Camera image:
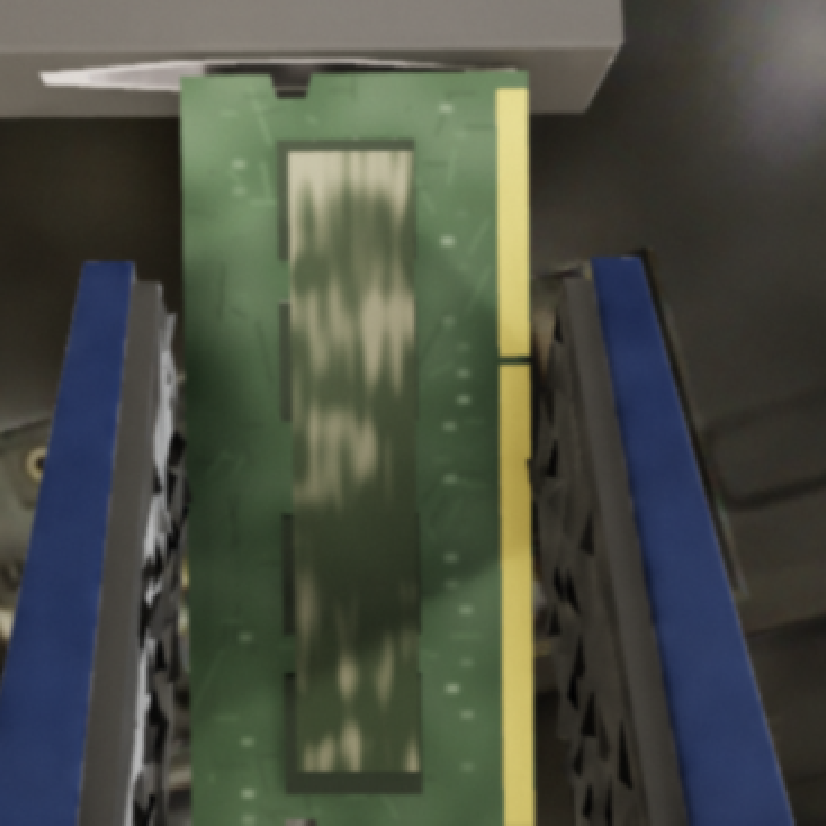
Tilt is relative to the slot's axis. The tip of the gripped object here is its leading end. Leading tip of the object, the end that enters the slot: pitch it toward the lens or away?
Away

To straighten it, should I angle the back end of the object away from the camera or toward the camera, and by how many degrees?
Toward the camera, 16 degrees

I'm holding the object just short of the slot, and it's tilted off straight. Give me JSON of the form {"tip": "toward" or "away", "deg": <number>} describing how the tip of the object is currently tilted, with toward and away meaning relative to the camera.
{"tip": "toward", "deg": 16}

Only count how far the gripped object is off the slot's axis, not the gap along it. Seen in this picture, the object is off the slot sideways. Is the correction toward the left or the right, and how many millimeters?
Toward the left, 6 mm

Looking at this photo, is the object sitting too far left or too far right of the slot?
It's sitting too far right.

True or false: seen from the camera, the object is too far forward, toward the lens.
True
